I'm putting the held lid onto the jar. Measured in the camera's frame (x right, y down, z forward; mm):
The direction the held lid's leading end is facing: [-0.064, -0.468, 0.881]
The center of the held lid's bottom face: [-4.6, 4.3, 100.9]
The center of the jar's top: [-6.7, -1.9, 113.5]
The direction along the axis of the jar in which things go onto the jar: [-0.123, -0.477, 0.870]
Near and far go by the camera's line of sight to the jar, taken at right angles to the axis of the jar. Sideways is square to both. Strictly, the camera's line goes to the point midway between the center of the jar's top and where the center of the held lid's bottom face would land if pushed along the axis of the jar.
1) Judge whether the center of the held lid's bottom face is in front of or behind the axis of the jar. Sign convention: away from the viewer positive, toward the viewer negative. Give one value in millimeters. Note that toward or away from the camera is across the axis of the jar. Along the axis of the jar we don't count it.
-0.5
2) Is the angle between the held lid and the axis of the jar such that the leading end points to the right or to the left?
Right
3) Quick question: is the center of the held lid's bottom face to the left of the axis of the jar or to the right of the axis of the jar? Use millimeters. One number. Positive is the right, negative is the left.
+0.4
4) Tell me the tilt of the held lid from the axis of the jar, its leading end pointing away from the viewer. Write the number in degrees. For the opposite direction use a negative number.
+1
